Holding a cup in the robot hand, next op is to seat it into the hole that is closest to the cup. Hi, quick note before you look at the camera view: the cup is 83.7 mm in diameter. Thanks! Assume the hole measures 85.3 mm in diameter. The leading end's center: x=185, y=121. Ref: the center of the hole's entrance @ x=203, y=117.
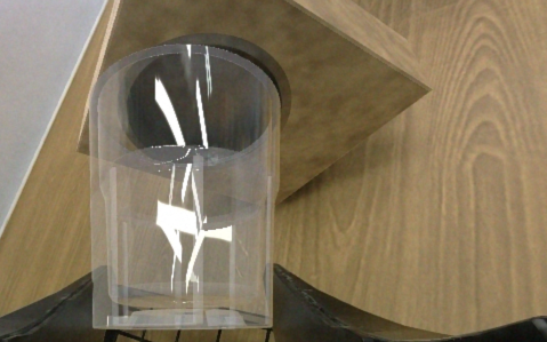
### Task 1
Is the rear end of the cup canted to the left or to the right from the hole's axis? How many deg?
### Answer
0.5 degrees left
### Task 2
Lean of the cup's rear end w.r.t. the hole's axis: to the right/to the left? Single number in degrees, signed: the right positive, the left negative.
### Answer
-0.5
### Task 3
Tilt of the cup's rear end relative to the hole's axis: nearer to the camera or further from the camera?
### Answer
further
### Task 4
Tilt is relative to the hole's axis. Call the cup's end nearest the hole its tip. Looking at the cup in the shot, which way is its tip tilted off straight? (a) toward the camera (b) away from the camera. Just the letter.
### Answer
a
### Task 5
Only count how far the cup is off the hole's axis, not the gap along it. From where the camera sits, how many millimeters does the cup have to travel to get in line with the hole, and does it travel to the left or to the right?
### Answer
9.3 mm, to the right
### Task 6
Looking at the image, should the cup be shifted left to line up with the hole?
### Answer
No
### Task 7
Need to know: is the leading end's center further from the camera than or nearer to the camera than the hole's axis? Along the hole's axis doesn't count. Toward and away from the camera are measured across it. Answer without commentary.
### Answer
nearer
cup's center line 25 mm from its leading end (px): x=185, y=170
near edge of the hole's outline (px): x=204, y=44
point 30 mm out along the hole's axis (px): x=205, y=159
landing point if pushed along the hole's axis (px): x=185, y=79
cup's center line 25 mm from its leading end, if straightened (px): x=185, y=164
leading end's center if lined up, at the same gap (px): x=205, y=157
